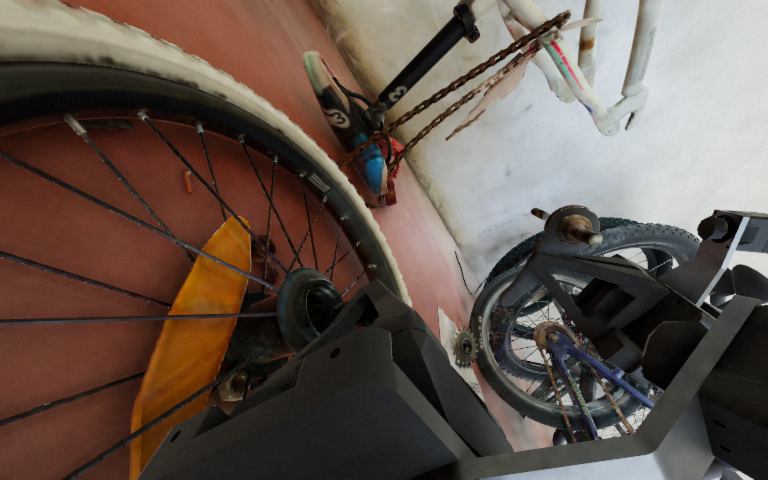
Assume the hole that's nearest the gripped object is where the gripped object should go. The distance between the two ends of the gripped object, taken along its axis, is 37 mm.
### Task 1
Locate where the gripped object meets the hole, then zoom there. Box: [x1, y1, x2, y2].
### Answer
[230, 230, 410, 410]
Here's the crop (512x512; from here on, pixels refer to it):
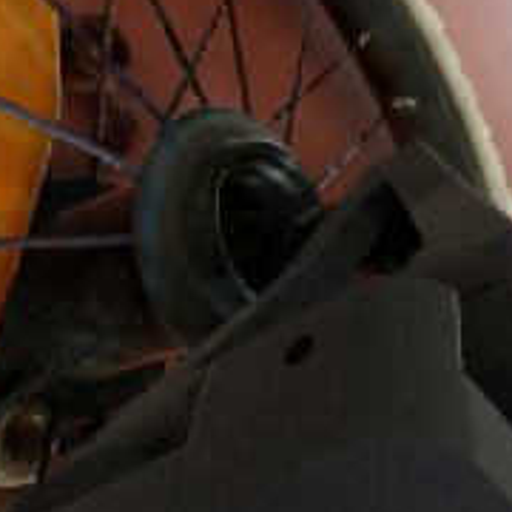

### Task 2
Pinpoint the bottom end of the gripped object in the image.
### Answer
(317, 265)

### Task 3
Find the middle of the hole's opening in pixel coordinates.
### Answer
(277, 222)

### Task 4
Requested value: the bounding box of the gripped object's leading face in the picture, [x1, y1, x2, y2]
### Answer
[277, 212, 354, 322]

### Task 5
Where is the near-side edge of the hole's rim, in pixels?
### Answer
(223, 237)

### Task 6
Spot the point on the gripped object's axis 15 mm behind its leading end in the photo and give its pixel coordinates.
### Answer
(369, 252)

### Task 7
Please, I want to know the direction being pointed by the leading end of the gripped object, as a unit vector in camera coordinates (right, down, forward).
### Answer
[-0.79, 0.34, 0.52]

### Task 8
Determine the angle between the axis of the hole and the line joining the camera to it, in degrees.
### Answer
52

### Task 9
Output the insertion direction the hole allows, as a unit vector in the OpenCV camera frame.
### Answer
[-0.85, 0.38, 0.37]

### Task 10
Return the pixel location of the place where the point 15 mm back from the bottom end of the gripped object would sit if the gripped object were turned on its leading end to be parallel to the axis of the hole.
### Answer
(375, 246)

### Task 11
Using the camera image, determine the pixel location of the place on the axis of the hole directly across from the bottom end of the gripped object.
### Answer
(291, 217)

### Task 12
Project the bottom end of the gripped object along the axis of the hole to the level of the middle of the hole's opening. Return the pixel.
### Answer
(303, 270)

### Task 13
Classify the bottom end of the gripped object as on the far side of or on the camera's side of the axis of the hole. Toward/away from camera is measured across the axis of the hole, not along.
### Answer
far side

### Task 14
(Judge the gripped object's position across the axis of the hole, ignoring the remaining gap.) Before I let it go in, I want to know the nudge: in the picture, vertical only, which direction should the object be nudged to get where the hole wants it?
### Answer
Up

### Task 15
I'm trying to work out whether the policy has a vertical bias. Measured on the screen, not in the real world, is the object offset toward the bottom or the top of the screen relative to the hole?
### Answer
Bottom

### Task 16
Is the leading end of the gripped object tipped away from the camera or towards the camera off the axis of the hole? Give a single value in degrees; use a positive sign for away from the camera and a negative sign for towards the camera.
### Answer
9
